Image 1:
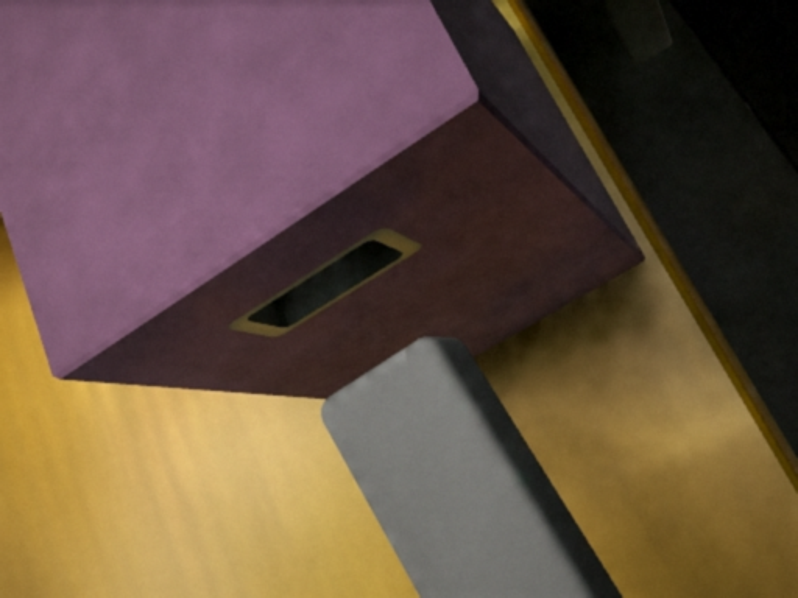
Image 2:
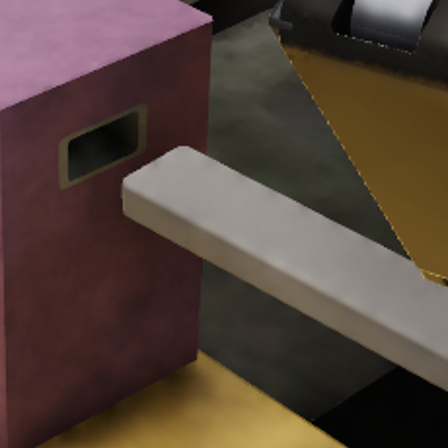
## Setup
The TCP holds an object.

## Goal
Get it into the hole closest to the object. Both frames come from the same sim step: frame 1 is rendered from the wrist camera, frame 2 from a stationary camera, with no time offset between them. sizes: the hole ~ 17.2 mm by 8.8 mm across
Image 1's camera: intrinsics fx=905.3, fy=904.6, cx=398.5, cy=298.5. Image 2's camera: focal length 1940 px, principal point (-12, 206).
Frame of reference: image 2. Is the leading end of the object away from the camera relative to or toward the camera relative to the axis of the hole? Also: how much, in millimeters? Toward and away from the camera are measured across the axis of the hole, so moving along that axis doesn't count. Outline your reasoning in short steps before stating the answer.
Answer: Image 2: leading end at (147, 177), hole at (103, 145)
Image 1: leading end at (381, 366), hole at (326, 286)
Let g be the gap along the axis, d the offset away from image 2's camera, and s the offset downward in image 2
s ≈ 0.8 mm
In image 2 it looks 9.6 mm out along the axis: 0.77 g + 0.64 d = 9.6
In image 1 it looks 2.0 mm across the axis (right is positive): 0.95 d - 0.33 s = 2.0
Solving: g = 10.5 mm, d = 2.4 mm
Answer: 2.4 mm away
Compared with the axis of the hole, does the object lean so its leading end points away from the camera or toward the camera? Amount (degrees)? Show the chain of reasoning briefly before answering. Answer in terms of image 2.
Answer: If it were straight, the object would be seen about 52° from end-on
It's seen about 57° from end-on
Its back end leans 57 - 52 = 5° away from the camera, so its leading end points toward the camera
Answer: 5 degrees toward
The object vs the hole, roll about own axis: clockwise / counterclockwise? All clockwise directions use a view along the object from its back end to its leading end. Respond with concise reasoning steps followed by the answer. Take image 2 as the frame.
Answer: Across its leading end, its midline runs from (118, 196) to (176, 157)
Matched to the hole, that would run from (118, 193) to (176, 160)
So it's rolled about 5° counterclockwise
Answer: Counterclockwise
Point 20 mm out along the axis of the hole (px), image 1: (399, 452)
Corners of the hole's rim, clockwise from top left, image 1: (243, 319), (370, 238), (406, 253), (286, 328)
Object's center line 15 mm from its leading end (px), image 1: (452, 488)
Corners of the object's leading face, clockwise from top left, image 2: (117, 179), (176, 140), (176, 174), (118, 214)
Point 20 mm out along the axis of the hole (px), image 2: (179, 190)
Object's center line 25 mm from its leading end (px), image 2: (256, 235)
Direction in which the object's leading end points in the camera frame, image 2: [-0.70, -0.41, 0.59]
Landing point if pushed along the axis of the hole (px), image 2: (108, 154)
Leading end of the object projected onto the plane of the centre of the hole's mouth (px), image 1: (344, 283)
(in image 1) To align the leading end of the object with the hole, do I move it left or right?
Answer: Left
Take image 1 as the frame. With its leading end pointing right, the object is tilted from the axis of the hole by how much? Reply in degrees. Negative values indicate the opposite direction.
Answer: -6
